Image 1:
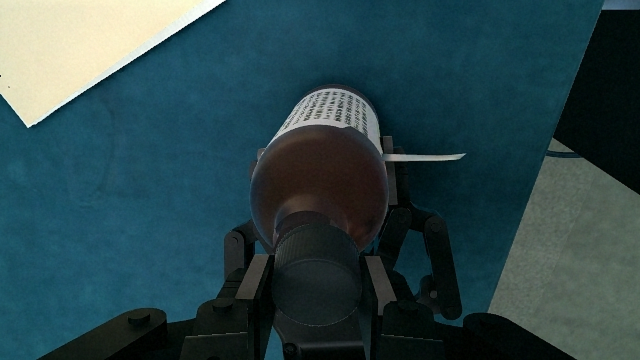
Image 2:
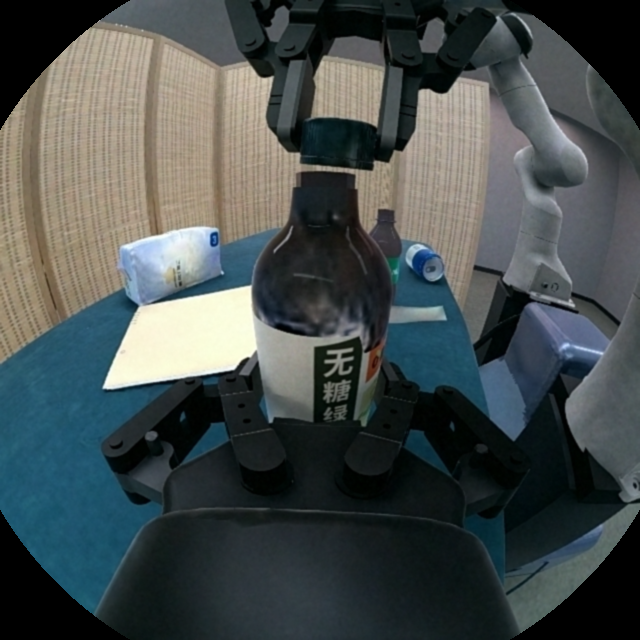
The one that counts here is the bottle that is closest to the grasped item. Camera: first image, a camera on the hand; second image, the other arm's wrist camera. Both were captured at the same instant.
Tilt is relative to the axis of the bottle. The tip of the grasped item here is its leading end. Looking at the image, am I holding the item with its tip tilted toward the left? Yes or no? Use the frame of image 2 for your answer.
Yes
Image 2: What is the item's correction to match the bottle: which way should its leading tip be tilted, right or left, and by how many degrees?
Right, 2.9 degrees
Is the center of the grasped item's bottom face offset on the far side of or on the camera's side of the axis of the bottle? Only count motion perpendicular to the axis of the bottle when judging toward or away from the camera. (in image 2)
camera's side
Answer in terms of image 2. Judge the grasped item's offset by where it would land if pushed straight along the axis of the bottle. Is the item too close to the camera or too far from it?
Too close
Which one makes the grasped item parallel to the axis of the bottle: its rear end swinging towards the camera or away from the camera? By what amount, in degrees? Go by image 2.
6.9° away
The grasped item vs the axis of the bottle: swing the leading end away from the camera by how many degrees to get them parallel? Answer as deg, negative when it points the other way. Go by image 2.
-6.9
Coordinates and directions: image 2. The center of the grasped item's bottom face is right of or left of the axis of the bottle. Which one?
right
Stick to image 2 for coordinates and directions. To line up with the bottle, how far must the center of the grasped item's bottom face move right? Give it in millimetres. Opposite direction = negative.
-4.1
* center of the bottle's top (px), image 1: [306, 251]
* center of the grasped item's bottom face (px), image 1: [317, 257]
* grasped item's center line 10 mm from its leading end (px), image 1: [316, 276]
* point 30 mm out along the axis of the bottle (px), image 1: [295, 301]
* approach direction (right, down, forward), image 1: [0.08, -0.35, 0.93]
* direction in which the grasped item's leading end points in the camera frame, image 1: [0.02, -0.46, 0.89]
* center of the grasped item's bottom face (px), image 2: [336, 166]
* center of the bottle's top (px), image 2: [325, 173]
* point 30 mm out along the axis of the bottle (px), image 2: [328, 106]
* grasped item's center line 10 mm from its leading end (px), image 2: [338, 143]
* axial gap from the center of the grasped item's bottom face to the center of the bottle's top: 3.0 mm
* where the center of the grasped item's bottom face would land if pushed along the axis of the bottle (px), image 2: [336, 173]
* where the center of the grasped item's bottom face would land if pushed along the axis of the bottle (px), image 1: [318, 253]
